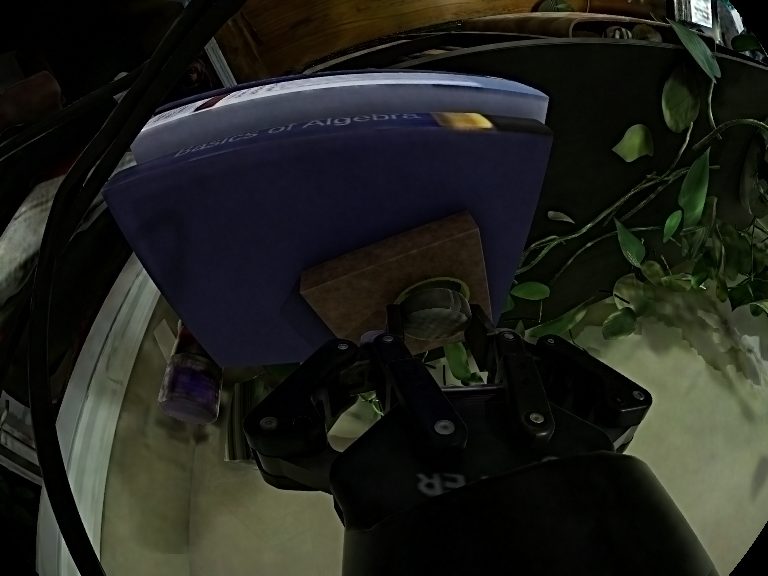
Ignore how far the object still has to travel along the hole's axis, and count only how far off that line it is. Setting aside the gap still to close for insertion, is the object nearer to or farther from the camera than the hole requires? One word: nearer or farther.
nearer
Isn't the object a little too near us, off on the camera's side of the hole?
Yes
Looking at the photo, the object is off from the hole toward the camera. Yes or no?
Yes
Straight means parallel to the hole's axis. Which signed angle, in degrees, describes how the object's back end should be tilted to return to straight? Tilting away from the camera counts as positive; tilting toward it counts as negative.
-4.1°
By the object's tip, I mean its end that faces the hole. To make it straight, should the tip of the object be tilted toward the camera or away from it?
The tip should be tilted 4.1° away from the camera.
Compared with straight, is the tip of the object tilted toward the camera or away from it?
The tip is tilted 4.1° toward the camera.
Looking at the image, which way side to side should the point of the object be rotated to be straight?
Left
